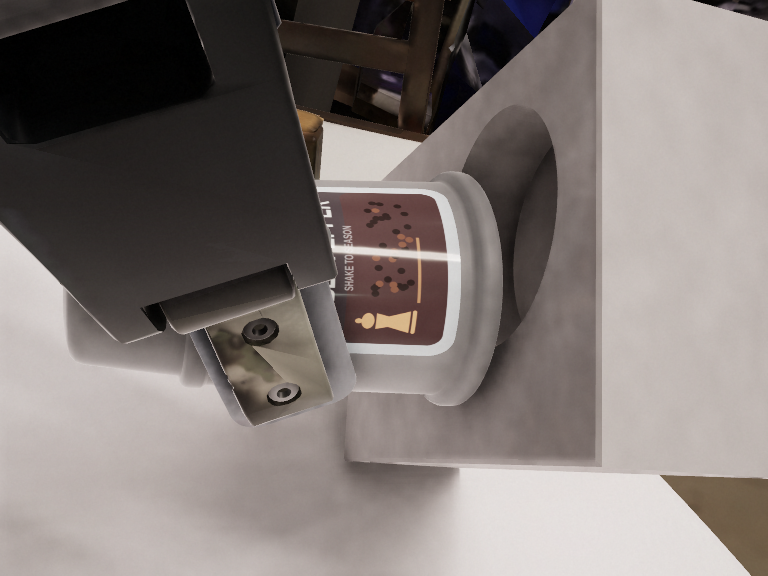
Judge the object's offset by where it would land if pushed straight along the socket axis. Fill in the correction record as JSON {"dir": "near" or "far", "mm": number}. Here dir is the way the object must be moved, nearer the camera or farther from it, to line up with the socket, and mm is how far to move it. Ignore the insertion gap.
{"dir": "near", "mm": 6.0}
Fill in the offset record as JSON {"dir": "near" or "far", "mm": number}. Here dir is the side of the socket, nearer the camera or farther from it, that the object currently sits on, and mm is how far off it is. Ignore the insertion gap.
{"dir": "far", "mm": 6.0}
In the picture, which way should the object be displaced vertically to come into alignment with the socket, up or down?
Up
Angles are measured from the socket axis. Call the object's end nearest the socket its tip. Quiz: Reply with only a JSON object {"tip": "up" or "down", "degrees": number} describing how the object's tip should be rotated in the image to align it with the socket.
{"tip": "down", "degrees": 5.7}
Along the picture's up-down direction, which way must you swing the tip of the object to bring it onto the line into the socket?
Downward
